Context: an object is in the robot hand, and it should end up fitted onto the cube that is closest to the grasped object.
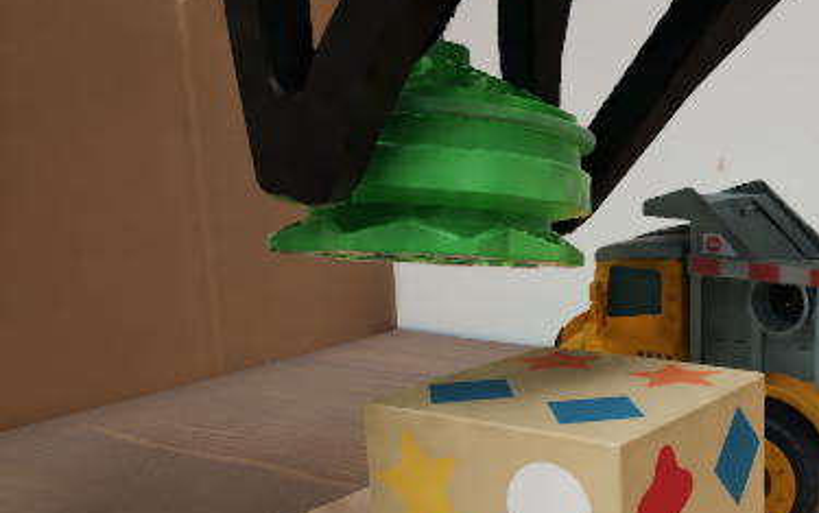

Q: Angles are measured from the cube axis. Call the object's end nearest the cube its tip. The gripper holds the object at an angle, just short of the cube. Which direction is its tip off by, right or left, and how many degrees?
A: Left, 4 degrees
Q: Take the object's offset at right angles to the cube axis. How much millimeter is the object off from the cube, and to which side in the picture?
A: 22.7 mm to the left
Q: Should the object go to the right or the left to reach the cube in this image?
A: The right
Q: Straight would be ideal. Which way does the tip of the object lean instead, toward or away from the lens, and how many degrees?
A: Toward the lens, 9°
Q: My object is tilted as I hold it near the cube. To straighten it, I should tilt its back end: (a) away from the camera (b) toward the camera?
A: b
